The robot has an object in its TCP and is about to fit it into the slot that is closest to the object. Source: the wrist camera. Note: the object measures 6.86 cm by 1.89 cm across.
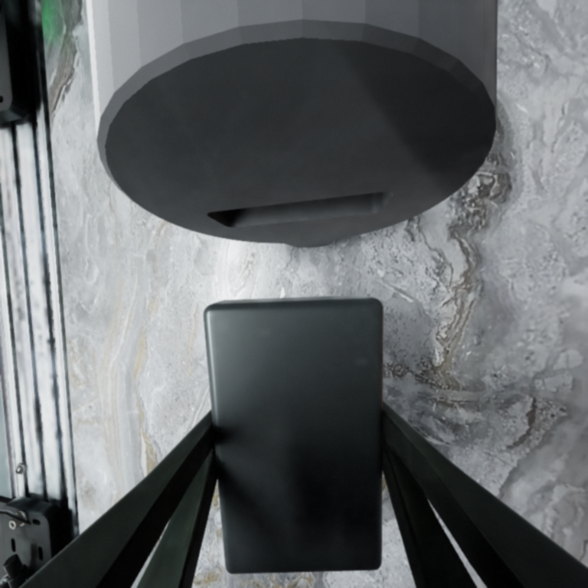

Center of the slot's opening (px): [295, 213]
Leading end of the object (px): [292, 299]
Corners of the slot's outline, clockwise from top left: [202, 213], [396, 190], [380, 212], [228, 227]
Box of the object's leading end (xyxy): [201, 293, 383, 305]
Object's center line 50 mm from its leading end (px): [297, 412]
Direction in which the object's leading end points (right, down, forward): [-0.04, -0.99, -0.10]
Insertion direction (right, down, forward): [-0.03, -1.00, -0.04]
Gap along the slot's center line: 34.7 mm
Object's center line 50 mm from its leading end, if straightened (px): [296, 417]
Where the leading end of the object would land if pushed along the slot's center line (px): [289, 213]
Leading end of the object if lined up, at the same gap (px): [298, 298]

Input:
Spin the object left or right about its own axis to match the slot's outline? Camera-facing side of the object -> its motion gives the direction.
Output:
Left

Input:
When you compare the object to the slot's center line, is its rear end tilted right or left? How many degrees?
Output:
0°

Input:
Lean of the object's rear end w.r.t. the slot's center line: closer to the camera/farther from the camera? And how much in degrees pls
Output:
Farther, 3°

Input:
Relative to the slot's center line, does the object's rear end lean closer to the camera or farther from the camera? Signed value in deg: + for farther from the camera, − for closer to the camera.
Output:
3
